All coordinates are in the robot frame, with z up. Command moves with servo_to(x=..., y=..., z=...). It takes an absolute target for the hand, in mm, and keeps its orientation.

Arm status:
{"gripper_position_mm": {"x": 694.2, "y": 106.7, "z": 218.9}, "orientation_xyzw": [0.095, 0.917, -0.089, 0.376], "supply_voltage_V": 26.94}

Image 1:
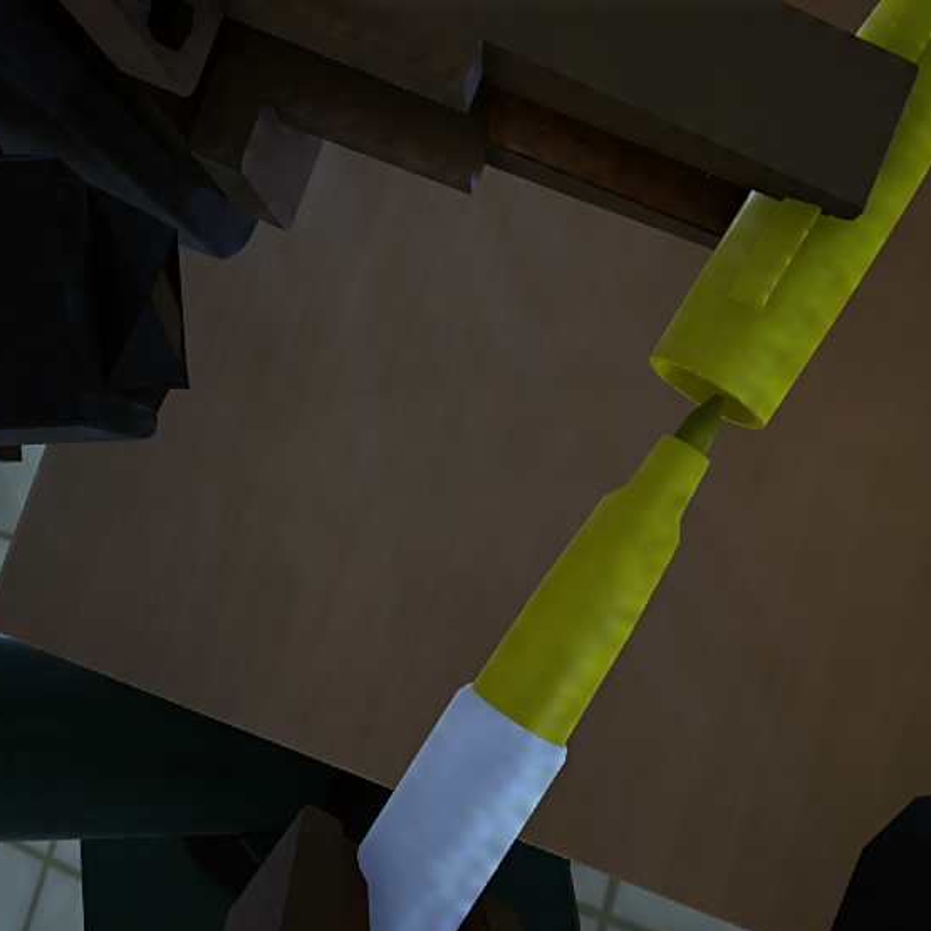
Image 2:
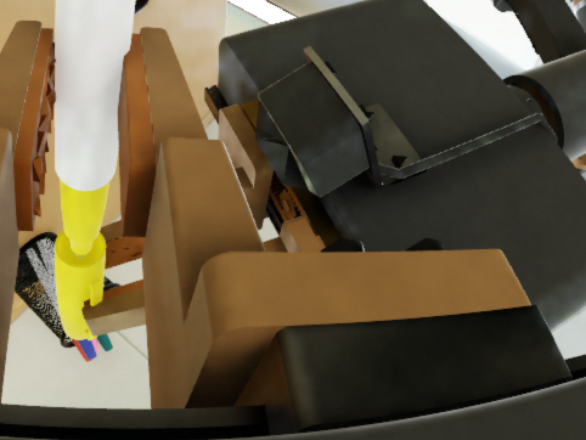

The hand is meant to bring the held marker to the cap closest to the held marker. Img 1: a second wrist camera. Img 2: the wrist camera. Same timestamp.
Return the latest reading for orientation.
[0.095, 0.917, -0.089, 0.376]
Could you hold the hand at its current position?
servo_to(x=694.2, y=106.7, z=218.9)
